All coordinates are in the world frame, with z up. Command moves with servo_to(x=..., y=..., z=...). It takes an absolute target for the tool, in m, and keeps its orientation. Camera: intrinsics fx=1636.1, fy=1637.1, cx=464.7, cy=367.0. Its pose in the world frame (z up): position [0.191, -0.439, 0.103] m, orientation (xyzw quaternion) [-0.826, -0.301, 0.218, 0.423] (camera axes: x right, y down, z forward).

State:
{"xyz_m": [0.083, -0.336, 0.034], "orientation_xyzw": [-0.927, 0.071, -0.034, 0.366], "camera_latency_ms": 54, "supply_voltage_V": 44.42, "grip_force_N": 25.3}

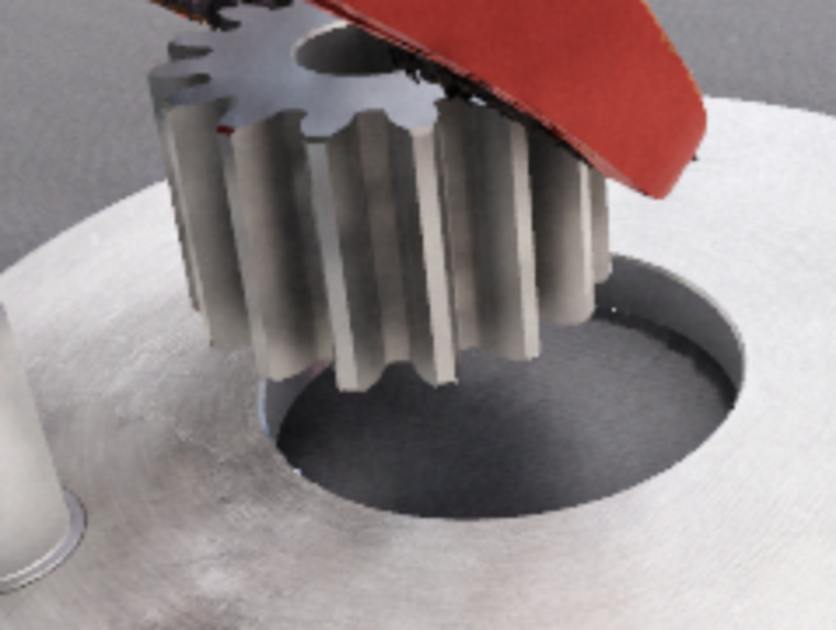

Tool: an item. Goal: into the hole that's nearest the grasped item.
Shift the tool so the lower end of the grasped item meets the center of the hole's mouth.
servo_to(x=0.090, y=-0.330, z=0.023)
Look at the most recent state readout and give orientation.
[-0.927, 0.071, -0.034, 0.366]
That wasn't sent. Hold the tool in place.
servo_to(x=0.083, y=-0.336, z=0.034)
